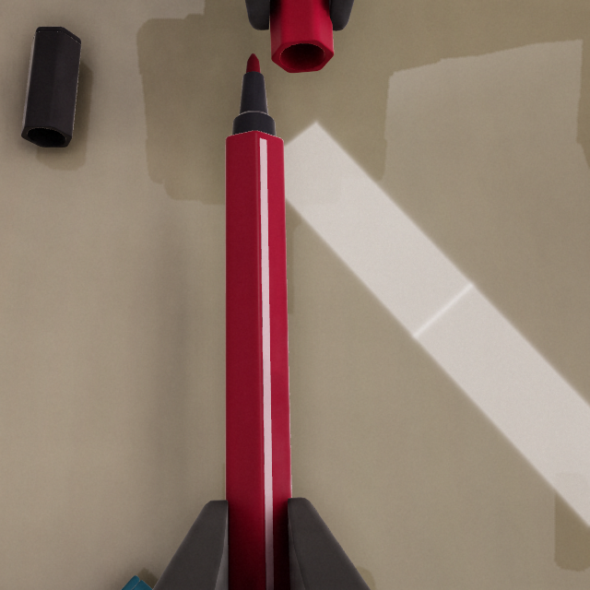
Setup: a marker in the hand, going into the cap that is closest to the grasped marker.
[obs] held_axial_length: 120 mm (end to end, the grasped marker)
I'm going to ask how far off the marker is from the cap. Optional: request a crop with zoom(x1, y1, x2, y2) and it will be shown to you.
zoom(70, 0, 350, 280)
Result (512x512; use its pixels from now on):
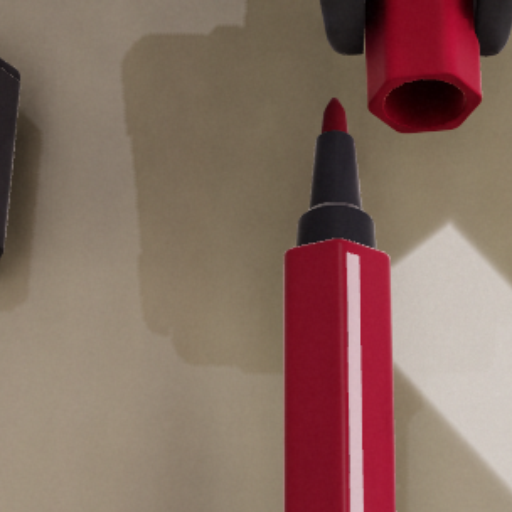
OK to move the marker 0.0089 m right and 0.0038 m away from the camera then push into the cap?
Yes. It's already straight, so go ahead.
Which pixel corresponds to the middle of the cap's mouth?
x=424, y=105
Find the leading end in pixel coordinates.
x=334, y=98
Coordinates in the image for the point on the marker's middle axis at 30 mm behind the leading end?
x=337, y=388
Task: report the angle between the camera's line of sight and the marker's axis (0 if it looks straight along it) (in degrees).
57°
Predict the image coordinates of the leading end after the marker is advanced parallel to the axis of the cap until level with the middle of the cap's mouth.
x=334, y=85
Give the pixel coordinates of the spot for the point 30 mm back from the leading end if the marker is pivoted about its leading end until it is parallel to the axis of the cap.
x=342, y=386
